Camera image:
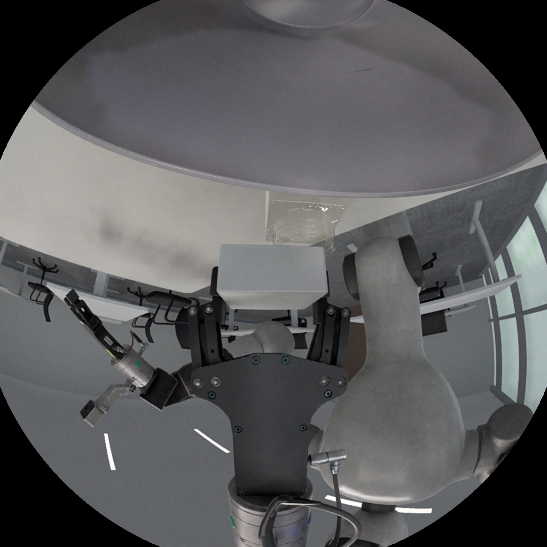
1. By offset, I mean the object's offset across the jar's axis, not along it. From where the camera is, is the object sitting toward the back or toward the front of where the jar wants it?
front
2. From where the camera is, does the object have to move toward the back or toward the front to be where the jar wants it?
back
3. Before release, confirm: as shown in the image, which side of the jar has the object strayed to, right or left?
Left
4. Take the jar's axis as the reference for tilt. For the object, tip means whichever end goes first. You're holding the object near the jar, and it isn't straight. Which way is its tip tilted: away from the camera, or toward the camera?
toward
